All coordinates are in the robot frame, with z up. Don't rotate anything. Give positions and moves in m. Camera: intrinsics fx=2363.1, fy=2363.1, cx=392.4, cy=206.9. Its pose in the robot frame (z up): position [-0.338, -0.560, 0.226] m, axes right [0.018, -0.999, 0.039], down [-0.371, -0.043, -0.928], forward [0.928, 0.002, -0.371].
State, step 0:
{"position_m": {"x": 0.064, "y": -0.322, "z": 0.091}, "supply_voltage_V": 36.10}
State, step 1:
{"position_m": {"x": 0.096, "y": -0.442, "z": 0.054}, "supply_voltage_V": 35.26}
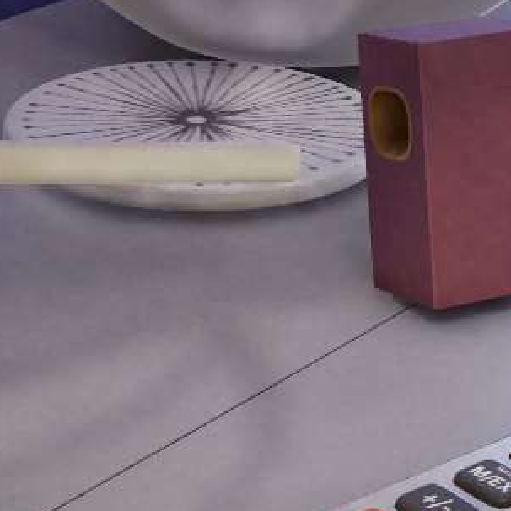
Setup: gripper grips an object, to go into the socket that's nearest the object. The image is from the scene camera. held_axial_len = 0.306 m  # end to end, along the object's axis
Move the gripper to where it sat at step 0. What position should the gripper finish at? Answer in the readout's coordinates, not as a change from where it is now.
{"x": 0.064, "y": -0.322, "z": 0.091}
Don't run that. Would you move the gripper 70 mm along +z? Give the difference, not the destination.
{"x": 0.000, "y": 0.000, "z": 0.070}
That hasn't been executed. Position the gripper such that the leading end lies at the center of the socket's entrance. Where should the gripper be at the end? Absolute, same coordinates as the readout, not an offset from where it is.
{"x": 0.116, "y": -0.463, "z": 0.057}
